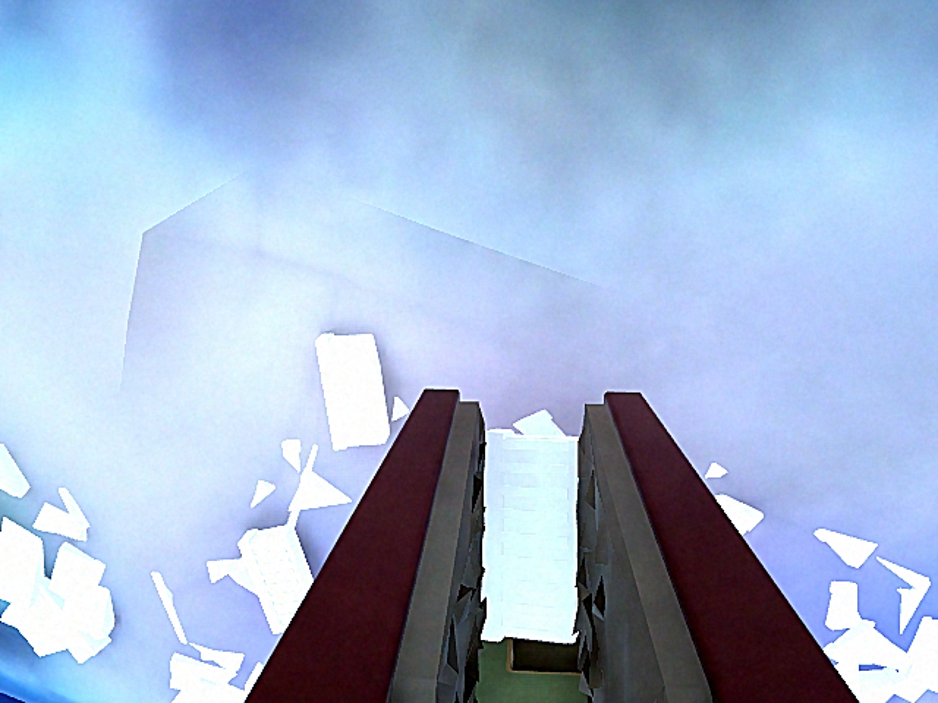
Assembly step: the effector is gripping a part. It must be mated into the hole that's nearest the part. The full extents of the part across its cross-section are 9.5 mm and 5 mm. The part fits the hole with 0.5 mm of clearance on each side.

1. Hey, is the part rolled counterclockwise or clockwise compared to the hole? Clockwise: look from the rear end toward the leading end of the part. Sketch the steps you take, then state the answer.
Across its leading end, its midline runs from [484, 632] to [577, 643]
Matched to the hole, that would run from [482, 635] to [578, 640]
So it's rolled about 11° clockwise
Final answer: Clockwise
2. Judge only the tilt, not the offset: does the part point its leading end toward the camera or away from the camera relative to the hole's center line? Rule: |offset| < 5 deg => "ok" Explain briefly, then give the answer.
If it were straight, the part would be seen about 52° from end-on
It's seen about 71° from end-on
Its rear end leans 71 - 52 = 19° away from the camera, so its leading end points toward the camera
Final answer: Toward
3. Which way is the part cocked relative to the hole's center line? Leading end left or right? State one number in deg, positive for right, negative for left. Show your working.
Leading end at [530, 637]
20 mm back along its center line: [532, 436]
If it were straight, that would be at [527, 452]
The difference has a component of 3.7 px right
At about 10.4 px/mm, that's 3.7 / 10.4 = 0.4 mm
Its rear end leans asin(0.4 / 20) = 1° that way, so its leading end points left
Final answer: -1
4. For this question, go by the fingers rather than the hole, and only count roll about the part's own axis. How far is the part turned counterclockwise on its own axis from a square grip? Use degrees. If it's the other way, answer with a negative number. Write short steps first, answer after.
Across its leading end, its midline runs from [484, 632] to [577, 643]
Square in the fingers, that would run from [482, 635] to [578, 639]
So it's rolled about 12° clockwise
Final answer: -12
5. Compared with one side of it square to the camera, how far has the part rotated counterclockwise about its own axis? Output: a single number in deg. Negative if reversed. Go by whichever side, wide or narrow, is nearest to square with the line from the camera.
-11
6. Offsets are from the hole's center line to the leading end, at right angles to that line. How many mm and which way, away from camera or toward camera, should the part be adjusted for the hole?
8.5 mm away from the camera.
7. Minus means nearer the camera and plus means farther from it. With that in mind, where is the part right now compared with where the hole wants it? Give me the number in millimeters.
-8.5 mm
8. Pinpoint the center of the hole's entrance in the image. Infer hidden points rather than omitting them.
[557, 653]
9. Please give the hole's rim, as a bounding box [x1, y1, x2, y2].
[510, 635, 606, 674]
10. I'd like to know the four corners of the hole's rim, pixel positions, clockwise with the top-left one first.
[512, 635], [601, 637], [606, 674], [510, 670]
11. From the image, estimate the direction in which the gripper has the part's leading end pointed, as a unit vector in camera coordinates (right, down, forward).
[-0.02, 1.00, -0.05]
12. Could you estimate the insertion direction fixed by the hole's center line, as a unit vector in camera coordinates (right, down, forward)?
[0.03, 0.96, 0.27]
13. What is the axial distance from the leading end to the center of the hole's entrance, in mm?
8.6
